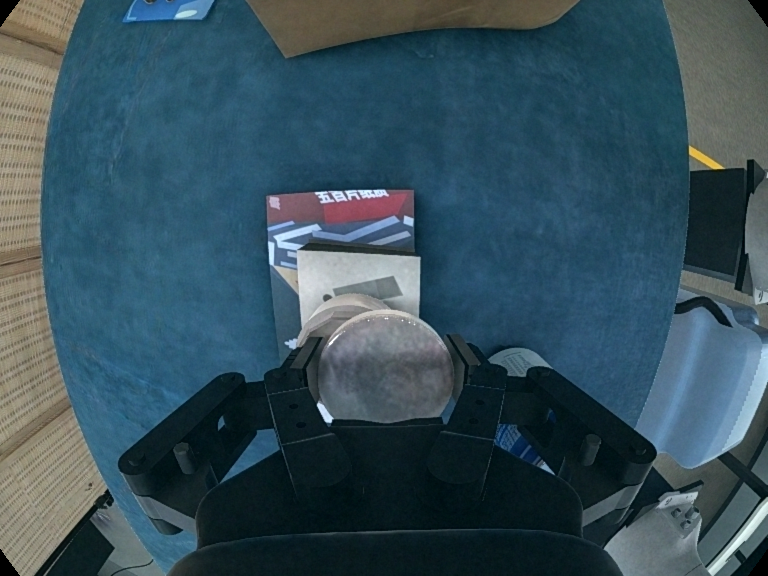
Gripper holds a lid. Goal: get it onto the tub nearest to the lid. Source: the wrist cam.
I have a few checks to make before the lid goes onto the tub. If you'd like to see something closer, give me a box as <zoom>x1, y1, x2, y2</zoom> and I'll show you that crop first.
<zoom>210, 260, 490, 540</zoom>
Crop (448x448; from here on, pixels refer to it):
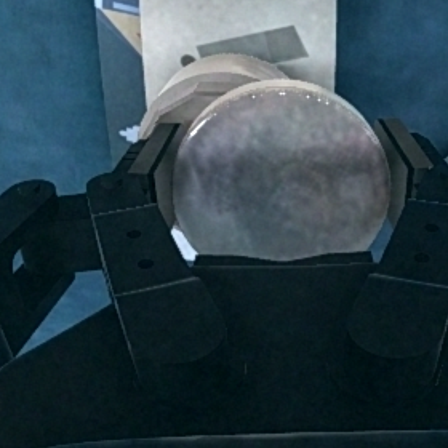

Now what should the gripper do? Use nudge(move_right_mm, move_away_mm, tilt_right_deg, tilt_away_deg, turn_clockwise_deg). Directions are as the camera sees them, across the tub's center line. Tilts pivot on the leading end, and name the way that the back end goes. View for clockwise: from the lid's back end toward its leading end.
nudge(-17.2, 3.0, 0, 5, 0)
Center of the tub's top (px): [220, 174]
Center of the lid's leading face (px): [280, 179]
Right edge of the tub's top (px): [309, 184]
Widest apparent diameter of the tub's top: 177 px
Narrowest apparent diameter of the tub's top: 154 px
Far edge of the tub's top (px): [213, 246]
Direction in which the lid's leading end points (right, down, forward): [-0.01, -0.12, 0.99]
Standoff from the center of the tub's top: 5 mm
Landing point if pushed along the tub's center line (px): [280, 172]
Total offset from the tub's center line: 17 mm
